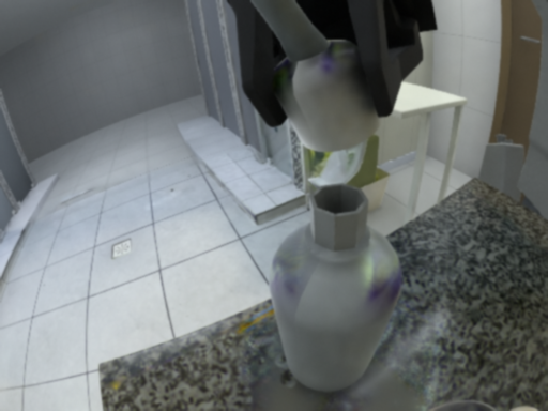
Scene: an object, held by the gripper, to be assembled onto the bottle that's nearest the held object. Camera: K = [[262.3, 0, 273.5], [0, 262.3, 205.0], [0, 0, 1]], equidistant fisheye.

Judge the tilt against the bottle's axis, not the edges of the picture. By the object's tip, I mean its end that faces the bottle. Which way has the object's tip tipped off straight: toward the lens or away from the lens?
Away from the lens, by 18°.

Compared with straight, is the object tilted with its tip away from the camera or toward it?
It's tilted with its tip away from the camera.

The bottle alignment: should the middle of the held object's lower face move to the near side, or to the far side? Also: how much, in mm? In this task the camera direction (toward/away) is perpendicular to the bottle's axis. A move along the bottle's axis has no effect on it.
0 mm

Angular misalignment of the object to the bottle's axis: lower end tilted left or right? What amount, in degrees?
16° right

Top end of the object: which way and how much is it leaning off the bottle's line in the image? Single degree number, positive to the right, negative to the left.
-16°

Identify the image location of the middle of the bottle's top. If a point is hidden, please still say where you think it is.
(338, 198)

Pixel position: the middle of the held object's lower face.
(339, 122)

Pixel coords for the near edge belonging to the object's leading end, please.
(344, 149)

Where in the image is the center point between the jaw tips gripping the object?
(316, 100)

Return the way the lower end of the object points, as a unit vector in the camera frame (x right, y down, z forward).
[0.44, 0.58, 0.68]

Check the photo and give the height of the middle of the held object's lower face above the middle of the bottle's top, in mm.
26

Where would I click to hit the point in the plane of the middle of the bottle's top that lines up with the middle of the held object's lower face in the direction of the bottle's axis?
(339, 197)

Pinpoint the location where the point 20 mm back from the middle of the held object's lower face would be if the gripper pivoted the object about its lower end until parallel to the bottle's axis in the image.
(335, 51)
